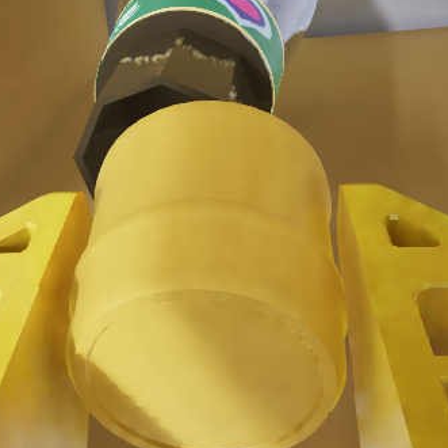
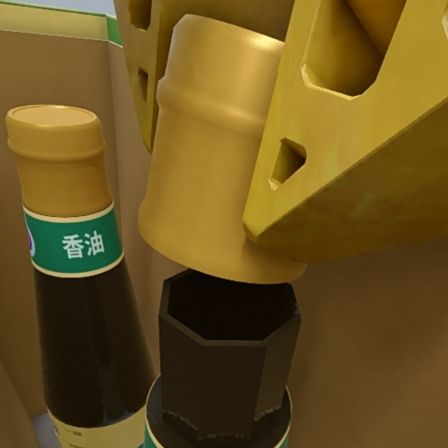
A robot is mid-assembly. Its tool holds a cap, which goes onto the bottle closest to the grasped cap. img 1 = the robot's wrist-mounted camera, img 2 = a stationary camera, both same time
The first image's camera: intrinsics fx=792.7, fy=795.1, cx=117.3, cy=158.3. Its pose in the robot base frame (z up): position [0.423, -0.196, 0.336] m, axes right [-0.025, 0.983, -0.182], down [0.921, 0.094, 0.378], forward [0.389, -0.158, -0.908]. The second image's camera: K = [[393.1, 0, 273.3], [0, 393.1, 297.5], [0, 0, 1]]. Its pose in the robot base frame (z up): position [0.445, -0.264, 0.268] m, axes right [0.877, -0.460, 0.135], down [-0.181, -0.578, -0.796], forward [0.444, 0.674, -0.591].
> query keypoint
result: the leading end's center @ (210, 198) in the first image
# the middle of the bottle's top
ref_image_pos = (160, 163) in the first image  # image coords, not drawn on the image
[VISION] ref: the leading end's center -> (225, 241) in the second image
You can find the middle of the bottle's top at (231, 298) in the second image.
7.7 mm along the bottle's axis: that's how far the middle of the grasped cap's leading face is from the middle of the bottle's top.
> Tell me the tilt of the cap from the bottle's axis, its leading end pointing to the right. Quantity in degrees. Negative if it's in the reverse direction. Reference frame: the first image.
-6
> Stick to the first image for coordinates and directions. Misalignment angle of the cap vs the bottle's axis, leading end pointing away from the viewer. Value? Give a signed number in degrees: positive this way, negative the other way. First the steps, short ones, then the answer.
If it were straight, the cap would be seen about 25° from end-on
It's seen about 38° from end-on
Its tail end leans 38 - 25 = 13° away from the viewer, so its leading end points toward the viewer
So: -13
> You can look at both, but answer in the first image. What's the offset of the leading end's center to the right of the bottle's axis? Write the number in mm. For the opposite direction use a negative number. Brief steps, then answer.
Leading end at (210, 198), bottle at (160, 163)
Gap along the axis ≈ 7.7 mm
Pushed straight on, it lands at (214, 177)
Its miss has a component of 55.8 px to the right
Scale that way ≈ 6.41 px/mm
Offset = 55.8 / 6.41 = 8.7 mm
So: 8.7
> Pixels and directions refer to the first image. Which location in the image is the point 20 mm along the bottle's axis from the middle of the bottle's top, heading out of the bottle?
(141, 220)
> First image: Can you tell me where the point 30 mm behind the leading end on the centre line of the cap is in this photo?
(203, 357)
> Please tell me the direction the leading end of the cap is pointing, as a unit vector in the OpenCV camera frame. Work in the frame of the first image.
[0.12, -0.58, 0.81]
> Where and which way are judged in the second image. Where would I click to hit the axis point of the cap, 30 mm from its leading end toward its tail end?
(269, 77)
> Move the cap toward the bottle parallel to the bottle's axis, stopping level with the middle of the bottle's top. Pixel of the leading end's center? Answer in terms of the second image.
(223, 273)
